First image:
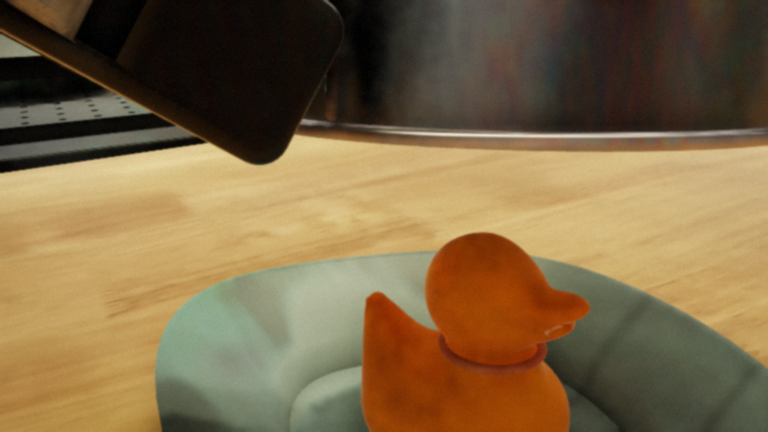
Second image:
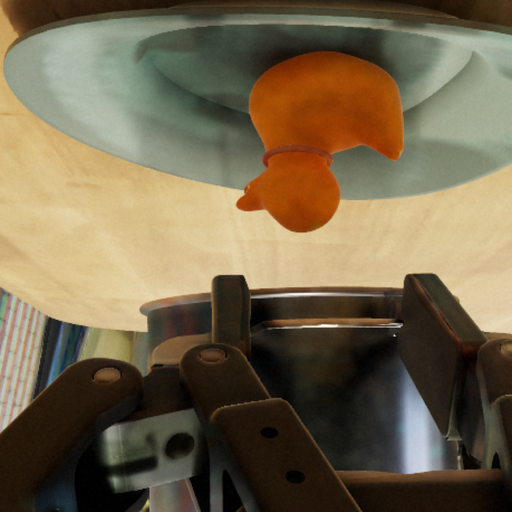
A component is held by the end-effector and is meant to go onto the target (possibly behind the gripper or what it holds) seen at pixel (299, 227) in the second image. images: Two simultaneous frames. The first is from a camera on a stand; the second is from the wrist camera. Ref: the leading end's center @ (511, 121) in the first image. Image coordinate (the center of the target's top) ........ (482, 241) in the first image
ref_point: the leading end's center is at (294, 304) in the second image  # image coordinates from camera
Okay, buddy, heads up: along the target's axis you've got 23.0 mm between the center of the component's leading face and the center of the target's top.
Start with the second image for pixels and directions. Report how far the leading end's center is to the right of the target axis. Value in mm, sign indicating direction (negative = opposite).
0.0
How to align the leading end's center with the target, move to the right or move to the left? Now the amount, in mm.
0.0 mm
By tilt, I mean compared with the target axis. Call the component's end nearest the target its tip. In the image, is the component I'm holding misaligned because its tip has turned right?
No
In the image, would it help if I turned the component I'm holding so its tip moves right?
Yes
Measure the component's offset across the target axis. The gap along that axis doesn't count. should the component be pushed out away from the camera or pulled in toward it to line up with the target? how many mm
pulled in toward the camera, 6.2 mm
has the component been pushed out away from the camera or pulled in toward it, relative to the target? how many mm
pushed out away from the camera, 6.2 mm
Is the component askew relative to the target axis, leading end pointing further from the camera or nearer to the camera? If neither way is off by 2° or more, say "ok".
Nearer
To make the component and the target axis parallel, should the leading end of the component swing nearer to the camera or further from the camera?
Further
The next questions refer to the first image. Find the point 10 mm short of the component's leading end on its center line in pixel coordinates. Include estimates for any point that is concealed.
(513, 67)
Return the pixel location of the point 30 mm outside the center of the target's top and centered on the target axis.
(486, 88)
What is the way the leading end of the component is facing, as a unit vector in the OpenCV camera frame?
[0.00, 0.98, 0.22]
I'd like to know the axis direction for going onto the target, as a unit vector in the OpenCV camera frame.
[0.03, 0.94, 0.35]
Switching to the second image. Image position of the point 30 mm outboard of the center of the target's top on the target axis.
(293, 323)
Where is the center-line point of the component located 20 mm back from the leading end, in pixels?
(297, 370)
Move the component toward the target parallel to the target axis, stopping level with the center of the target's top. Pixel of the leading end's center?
(299, 233)
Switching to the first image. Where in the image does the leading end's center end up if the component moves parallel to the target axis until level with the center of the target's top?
(506, 234)
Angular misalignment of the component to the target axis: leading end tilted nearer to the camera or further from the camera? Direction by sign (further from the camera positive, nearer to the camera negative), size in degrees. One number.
-8
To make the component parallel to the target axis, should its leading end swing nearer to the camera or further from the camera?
Further
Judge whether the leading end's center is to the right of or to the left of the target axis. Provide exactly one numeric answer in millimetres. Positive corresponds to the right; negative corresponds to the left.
4.7
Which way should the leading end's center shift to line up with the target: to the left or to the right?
Left
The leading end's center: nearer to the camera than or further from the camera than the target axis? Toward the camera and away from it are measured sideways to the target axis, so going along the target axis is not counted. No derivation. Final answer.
Further
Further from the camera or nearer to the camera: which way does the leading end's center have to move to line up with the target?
Nearer
